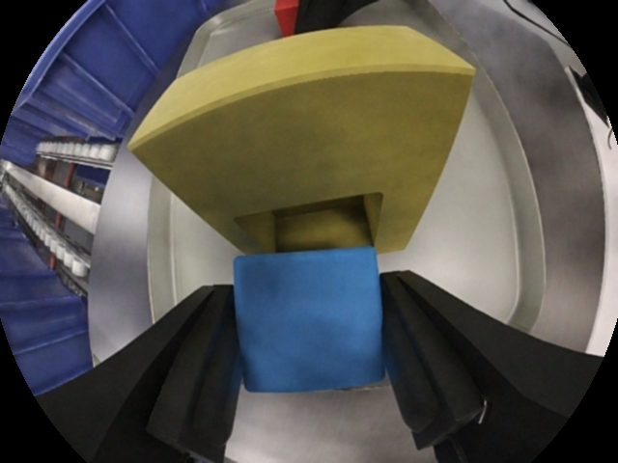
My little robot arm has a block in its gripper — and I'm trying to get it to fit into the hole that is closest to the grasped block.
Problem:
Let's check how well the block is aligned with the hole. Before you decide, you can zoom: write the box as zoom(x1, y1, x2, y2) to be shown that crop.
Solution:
zoom(120, 50, 480, 410)
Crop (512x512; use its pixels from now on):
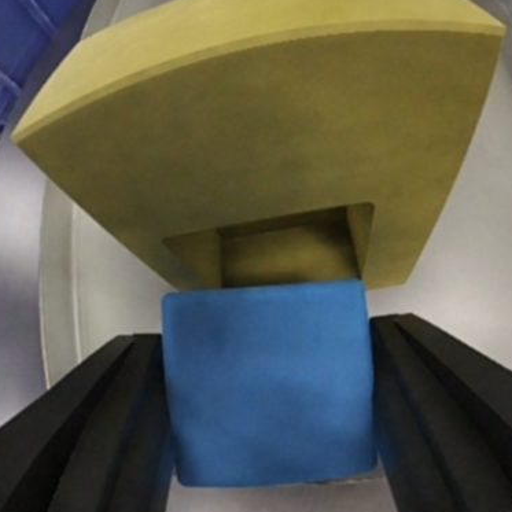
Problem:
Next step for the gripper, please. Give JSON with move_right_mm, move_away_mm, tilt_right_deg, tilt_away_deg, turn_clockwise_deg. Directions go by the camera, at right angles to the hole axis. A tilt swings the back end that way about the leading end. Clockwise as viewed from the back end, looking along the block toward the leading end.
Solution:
{"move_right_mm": 4.6, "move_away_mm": -0.2, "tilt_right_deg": 0, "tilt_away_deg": -13, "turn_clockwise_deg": -11}
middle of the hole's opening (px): (279, 265)
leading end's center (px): (262, 297)
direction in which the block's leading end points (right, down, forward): [-0.08, -0.97, 0.24]
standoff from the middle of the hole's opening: 8 mm
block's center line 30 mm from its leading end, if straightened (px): (273, 431)
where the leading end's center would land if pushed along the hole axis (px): (260, 267)
